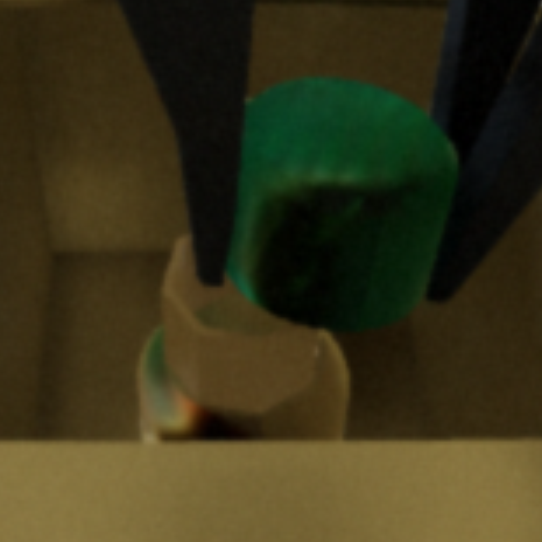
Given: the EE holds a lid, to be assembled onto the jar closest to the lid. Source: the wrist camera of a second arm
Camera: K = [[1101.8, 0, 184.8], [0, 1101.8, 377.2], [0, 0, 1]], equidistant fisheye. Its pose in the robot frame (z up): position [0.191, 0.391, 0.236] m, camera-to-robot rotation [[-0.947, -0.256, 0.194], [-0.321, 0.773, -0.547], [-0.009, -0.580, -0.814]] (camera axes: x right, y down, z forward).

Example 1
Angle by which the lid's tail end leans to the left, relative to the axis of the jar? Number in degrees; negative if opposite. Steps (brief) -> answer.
Lower end at (324,256)
20 mm back along its center line: (347,150)
If it were straight, that would be at (337,159)
The difference has a component of 10.7 px to the right
At about 7.26 px/mm, that's 10.7 / 7.26 = 1.5 mm
Its tail end leans asin(1.5 / 20) = 4° that way, so its lower end points to the left
Answer: -4

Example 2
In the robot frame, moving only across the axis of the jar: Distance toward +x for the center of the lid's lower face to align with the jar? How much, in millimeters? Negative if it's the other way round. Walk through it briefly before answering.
Move to the right ≈ -11.6 mm, along [-0.98, -0.20, 0.00]
Move further from the camera ≈ 0.8 mm, along [0.20, -0.98, 0.00]
x: -11.6 × -0.98 + 0.8 × 0.2 = 11.5 mm
Answer: +11.5

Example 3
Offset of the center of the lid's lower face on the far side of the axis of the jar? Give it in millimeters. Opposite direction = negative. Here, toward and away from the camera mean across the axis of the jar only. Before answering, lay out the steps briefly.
Lower end at (324,256), jar at (246,276)
Gap along the axis ≈ 7.1 mm
Pushed straight on, it lands at (320,287)
Its miss has a component of 4.1 px nearer to the camera
Scale that way ≈ 4.88 px/mm
Offset = 4.1 / 4.88 = 0.8 mm
Answer: -0.8

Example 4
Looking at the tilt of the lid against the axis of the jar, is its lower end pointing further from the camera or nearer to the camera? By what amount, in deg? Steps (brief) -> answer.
Lower end at (324,256)
20 mm back along its center line: (347,150)
If it were straight, that would be at (337,159)
The difference has a component of 11.1 px further from the camera
At about 4.89 px/mm, that's 11.1 / 4.89 = 2.3 mm
Its tail end leans asin(2.3 / 20) = 7° that way, so its lower end points nearer to the camera
Answer: 7 degrees nearer

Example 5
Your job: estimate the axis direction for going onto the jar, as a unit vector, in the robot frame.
[0.00, 0.00, -1.00]

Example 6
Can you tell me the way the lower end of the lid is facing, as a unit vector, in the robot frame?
[0.05, 0.13, -0.99]

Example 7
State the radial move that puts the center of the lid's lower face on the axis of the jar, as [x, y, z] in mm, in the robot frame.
[11.5, 1.5, 0.0]
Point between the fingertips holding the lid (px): (321,271)
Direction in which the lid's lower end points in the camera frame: [-0.08, 0.66, 0.75]
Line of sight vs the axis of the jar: 41 degrees
